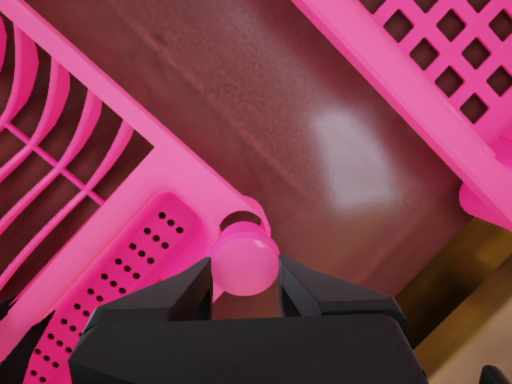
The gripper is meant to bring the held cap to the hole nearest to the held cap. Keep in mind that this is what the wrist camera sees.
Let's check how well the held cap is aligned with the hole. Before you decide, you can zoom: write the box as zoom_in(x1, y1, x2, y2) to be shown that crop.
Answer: zoom_in(210, 190, 320, 300)
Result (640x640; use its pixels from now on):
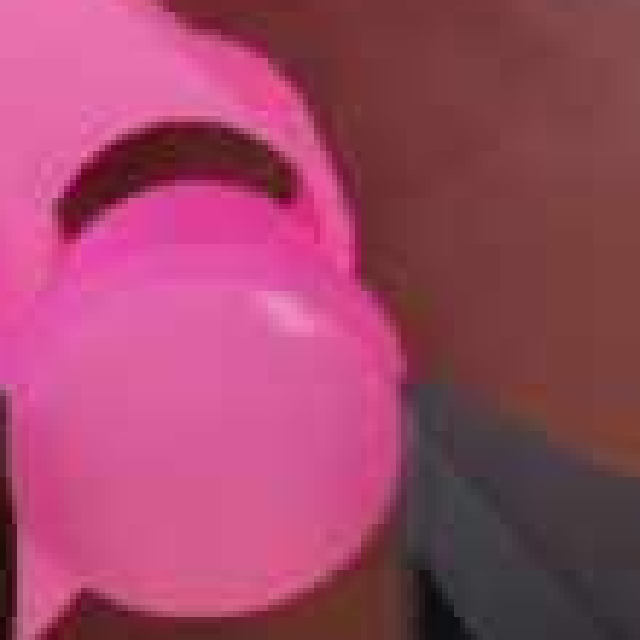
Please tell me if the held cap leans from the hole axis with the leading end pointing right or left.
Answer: right
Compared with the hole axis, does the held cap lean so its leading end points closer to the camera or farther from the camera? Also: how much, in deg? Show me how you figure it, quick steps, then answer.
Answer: If it were straight, the held cap would be seen about 17° from end-on
It's seen about 29° from end-on
Its back end leans 29 - 17 = 12° farther from the camera, so its leading end points closer to the camera
Answer: 12° closer
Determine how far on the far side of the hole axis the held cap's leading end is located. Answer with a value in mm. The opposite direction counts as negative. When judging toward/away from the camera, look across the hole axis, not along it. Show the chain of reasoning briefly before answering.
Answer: Leading end at (195, 311), hole at (186, 260)
Gap along the axis ≈ 15.0 mm
Pushed straight in, it lands at (187, 258)
Its miss has a component of 1.5 px closer to the camera
Scale that way ≈ 11.71 px/mm
Offset = 1.5 / 11.71 = 0.1 mm
Answer: -0.1
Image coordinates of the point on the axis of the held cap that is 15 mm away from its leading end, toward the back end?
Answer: (202, 416)
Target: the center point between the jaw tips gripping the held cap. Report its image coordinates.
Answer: (204, 463)
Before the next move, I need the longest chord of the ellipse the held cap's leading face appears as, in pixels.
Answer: 289
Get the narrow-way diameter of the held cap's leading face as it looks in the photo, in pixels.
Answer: 252
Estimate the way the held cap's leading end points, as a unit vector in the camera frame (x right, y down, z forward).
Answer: [-0.06, -0.38, 0.92]
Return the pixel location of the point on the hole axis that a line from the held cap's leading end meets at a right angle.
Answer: (193, 313)
